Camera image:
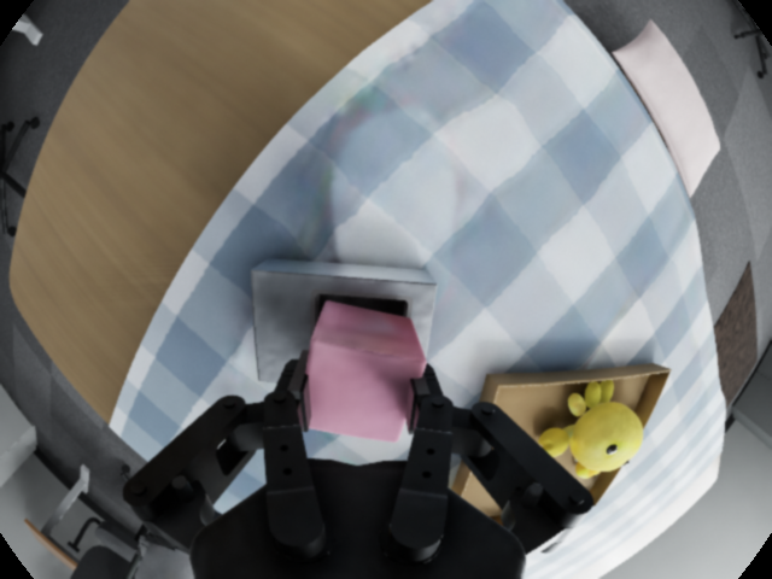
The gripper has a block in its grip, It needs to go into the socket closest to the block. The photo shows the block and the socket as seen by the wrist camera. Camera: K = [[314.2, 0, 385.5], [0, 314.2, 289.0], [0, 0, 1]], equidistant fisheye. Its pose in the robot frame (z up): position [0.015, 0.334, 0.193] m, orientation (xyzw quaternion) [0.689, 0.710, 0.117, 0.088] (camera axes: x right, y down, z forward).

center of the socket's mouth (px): (358, 339)
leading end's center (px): (360, 347)
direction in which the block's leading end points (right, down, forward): [-0.06, -0.28, 0.96]
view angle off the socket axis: 26°
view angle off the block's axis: 27°
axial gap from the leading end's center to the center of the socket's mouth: 0.7 mm
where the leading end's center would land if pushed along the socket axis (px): (360, 346)
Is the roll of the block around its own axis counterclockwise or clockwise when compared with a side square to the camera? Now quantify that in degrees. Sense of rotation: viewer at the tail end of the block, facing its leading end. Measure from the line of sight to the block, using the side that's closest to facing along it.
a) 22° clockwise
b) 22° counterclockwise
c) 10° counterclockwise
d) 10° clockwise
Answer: d
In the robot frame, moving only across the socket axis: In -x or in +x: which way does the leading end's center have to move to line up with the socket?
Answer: -x
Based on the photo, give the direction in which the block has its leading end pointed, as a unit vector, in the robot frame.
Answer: [0.00, -0.02, -1.00]
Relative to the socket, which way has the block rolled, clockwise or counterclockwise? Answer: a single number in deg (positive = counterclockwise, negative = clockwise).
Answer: -9
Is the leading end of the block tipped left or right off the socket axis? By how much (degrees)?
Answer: left, 1°
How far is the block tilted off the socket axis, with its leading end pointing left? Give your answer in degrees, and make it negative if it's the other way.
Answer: 1
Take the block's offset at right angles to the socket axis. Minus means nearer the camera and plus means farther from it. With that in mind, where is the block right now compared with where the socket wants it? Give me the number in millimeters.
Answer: +4.7 mm
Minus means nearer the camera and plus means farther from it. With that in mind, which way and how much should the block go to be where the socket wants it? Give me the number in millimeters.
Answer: -4.7 mm
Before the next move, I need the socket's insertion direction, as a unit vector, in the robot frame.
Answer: [0.00, 0.00, -1.00]
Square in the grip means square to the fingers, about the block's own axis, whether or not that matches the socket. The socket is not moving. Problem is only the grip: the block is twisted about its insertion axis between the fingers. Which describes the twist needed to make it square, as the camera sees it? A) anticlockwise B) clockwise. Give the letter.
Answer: A
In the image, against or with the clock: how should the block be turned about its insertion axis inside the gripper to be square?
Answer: against the clock
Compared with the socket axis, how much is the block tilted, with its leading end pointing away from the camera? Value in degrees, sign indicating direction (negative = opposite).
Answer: 0
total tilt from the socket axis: 1°
